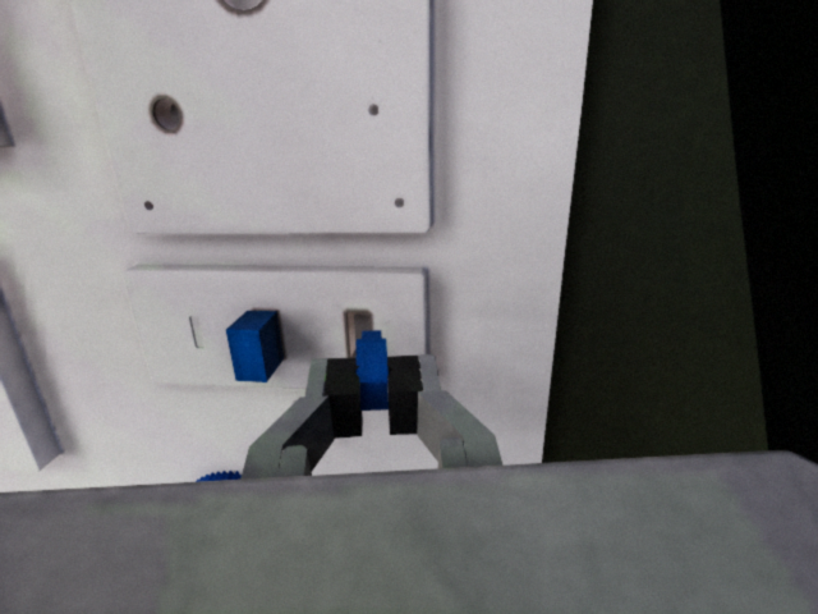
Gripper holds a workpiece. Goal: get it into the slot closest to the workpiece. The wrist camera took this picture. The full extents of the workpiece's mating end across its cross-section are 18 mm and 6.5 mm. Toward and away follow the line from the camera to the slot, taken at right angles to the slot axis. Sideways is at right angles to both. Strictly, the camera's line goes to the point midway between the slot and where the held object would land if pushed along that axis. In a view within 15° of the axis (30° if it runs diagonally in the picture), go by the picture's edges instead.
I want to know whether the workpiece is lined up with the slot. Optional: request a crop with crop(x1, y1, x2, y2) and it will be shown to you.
crop(320, 220, 510, 410)
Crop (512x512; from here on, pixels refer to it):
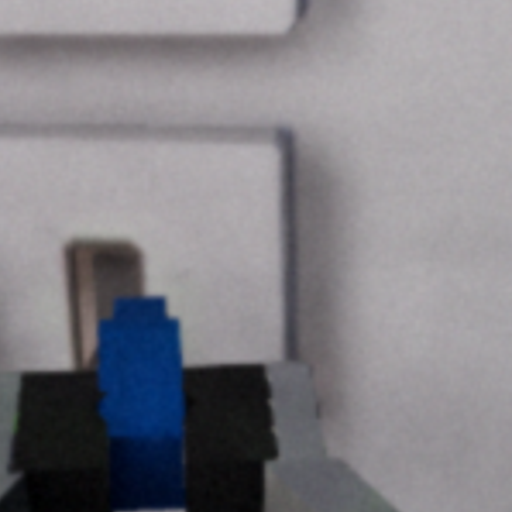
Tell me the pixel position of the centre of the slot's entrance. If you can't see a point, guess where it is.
(106, 314)
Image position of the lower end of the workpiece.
(144, 360)
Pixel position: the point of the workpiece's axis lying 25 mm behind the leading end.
(144, 473)
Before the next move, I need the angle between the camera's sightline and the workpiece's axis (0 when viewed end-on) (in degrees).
28°
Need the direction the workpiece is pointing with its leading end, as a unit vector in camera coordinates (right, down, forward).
[-0.07, -0.38, 0.92]
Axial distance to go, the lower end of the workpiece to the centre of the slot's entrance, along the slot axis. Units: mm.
21.7 mm
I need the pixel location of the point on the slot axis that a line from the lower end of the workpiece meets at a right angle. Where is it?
(71, 390)
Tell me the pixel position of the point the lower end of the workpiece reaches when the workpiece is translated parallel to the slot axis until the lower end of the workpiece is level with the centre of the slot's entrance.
(170, 286)
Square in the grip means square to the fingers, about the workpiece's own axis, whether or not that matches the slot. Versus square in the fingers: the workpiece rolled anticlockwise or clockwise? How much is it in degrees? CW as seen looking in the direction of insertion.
Anticlockwise, 1°
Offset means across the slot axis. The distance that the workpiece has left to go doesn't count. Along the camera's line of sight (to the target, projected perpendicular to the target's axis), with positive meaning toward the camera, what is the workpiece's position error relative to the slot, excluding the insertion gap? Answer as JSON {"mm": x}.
{"mm": 7.9}
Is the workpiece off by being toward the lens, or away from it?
Toward the lens, 7.9 mm.
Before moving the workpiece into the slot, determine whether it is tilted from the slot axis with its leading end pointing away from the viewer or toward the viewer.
Away
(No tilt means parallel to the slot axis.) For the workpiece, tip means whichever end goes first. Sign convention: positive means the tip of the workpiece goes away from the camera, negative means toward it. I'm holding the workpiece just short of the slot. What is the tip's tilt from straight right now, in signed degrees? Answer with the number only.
4
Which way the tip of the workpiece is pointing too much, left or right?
It points too much to the left.
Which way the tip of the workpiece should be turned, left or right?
It should be turned to the right.
